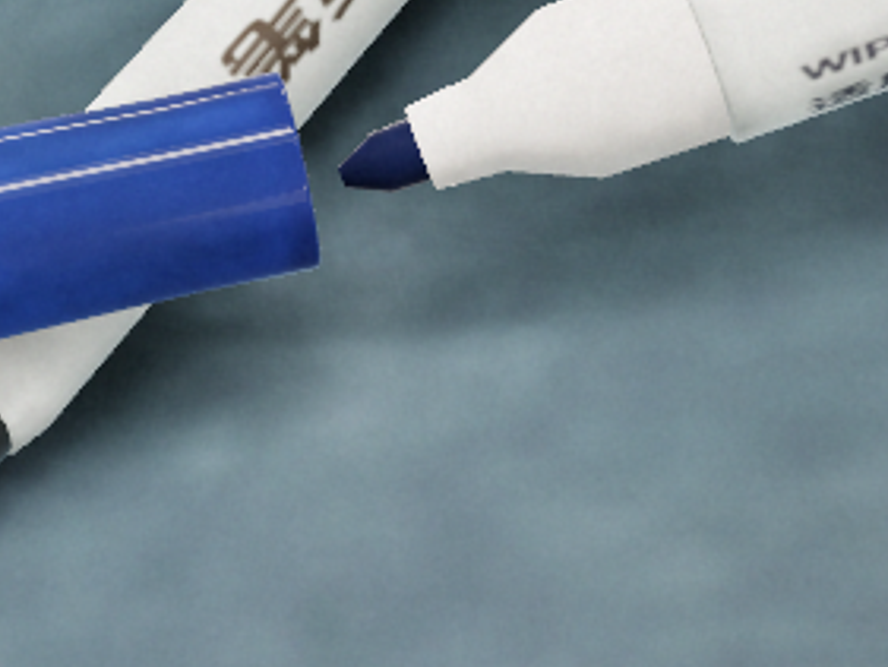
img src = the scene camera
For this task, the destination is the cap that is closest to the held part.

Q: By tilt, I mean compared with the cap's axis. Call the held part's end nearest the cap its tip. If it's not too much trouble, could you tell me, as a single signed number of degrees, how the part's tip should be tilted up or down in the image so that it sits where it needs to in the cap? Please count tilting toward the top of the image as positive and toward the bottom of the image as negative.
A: +8°
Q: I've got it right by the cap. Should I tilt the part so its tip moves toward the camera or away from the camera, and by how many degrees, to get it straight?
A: Tip toward the camera, 9°
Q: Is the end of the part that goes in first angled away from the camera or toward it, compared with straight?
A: away
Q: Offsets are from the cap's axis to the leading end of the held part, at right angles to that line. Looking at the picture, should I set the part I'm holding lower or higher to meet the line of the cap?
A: higher
